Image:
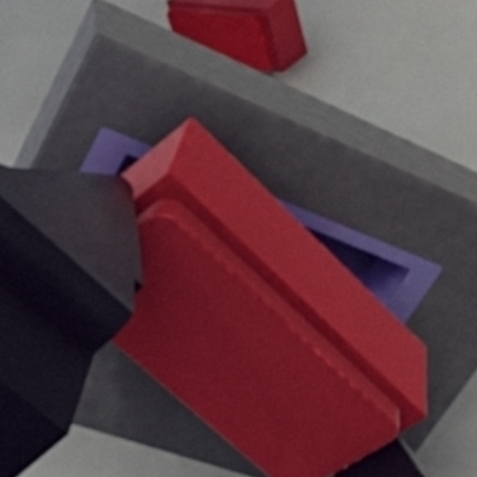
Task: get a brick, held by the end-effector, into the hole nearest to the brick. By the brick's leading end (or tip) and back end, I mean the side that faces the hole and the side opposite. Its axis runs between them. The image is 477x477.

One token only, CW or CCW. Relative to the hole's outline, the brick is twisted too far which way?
CW
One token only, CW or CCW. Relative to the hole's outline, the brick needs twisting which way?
CCW
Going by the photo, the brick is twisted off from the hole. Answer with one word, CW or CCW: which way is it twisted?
CW
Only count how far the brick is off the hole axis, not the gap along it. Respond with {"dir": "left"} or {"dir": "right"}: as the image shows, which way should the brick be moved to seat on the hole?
{"dir": "left"}
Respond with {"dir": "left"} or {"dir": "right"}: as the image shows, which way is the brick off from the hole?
{"dir": "right"}
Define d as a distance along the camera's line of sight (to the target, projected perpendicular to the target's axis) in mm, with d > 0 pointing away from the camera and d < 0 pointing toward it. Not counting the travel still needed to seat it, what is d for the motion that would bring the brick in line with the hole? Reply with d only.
7.9
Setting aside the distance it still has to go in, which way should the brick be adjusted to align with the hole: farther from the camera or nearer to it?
Farther
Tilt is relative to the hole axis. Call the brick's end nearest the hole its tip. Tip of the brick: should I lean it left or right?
Left.
